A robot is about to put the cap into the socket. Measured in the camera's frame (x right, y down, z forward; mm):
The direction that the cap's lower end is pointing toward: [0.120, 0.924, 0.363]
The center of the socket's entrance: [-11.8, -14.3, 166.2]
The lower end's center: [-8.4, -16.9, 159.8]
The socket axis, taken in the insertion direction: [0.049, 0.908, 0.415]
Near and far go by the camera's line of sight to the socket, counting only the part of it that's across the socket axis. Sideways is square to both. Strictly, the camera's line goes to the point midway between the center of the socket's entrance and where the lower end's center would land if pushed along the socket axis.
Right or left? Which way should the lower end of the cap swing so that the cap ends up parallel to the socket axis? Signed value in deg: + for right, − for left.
-3.8
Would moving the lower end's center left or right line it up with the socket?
left
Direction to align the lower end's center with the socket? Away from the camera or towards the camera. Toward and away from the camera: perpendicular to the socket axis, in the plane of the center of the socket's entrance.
away
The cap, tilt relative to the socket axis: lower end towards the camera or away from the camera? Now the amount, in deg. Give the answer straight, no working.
3.4° towards
